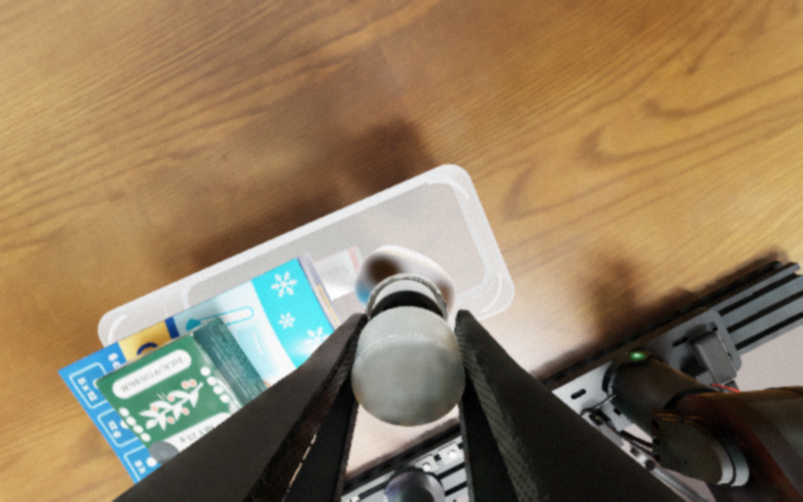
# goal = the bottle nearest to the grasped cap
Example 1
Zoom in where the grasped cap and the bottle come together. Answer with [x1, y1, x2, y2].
[300, 230, 520, 450]
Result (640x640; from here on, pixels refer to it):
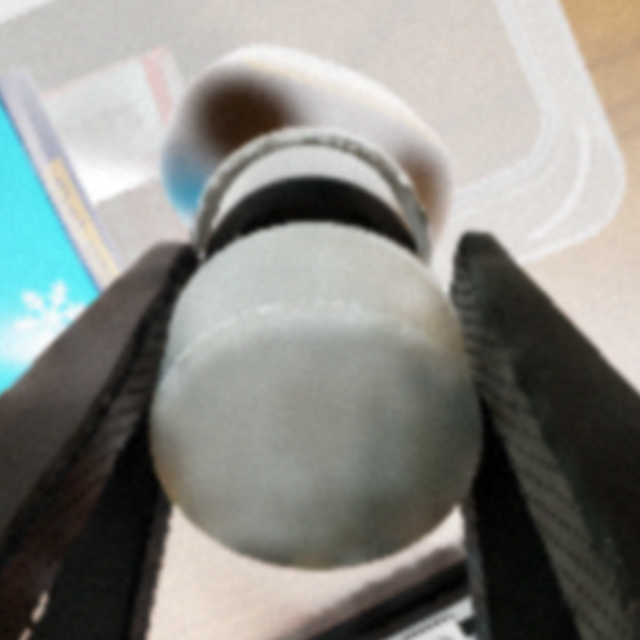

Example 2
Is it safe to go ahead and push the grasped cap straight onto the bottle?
Not yet. Tilt the grasped cap's back end 13.2° nearer to the camera, pivoting on its leading end. Shift the grasped cap 6 mm nearer to the camera. Then guide it straight on.

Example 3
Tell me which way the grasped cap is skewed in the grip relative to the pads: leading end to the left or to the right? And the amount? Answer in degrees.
0.5° left

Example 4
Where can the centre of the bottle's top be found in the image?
(311, 286)

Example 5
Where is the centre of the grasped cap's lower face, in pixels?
(315, 351)

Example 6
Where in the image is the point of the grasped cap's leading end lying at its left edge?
(169, 353)

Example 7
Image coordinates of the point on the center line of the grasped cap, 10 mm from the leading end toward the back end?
(314, 419)

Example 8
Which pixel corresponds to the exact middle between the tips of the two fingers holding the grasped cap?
(322, 278)

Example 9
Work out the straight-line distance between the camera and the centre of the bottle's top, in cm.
9.4 cm

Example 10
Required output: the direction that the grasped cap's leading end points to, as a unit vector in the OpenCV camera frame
[0.02, -0.31, 0.95]

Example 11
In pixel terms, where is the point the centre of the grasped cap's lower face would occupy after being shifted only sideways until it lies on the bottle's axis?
(312, 300)

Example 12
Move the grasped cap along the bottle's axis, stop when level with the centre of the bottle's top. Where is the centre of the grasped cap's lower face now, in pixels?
(314, 335)

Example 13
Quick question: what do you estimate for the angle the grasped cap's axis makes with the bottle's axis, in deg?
13.3
